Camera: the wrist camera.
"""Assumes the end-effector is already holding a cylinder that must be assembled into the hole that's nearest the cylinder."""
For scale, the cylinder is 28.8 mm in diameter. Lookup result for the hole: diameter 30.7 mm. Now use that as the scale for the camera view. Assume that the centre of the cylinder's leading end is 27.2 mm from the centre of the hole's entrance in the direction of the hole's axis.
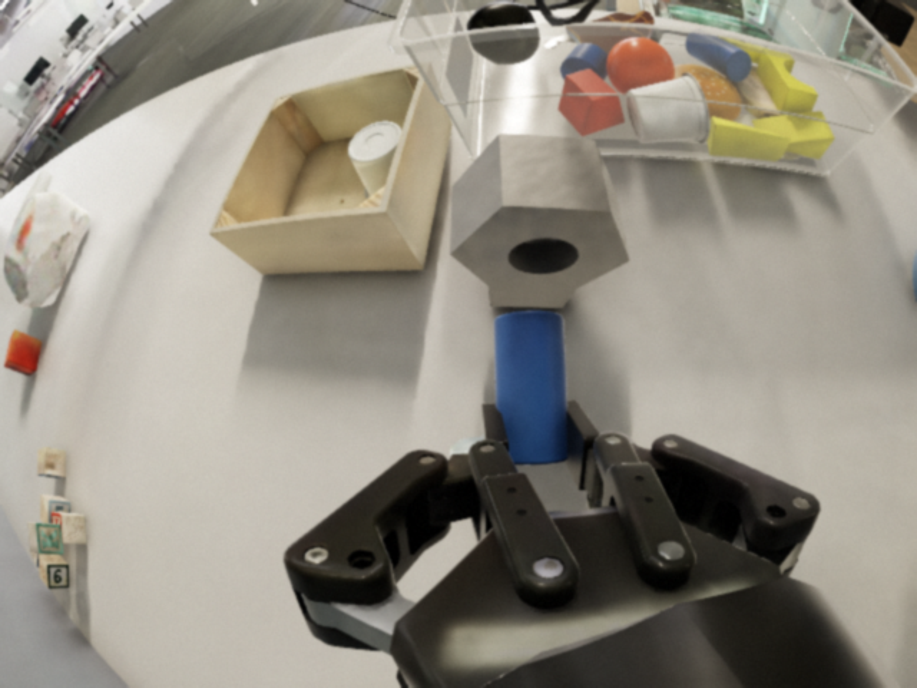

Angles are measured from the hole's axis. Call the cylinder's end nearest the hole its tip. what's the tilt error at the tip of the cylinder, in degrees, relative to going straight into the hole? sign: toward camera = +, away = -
+9°
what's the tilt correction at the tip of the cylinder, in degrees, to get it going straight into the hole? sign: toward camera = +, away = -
-9°
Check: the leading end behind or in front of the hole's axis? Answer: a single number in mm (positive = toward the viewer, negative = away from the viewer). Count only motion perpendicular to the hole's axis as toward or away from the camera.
-1.6
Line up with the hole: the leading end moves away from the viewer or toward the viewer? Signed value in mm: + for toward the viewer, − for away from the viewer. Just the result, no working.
1.6
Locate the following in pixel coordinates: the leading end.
[528, 318]
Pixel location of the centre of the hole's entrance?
[543, 257]
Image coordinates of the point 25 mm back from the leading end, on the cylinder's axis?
[530, 379]
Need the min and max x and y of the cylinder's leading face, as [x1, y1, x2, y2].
[493, 309, 563, 325]
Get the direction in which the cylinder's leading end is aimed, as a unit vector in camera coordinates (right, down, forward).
[-0.01, -0.99, 0.16]
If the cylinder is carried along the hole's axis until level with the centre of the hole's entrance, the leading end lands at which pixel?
[525, 260]
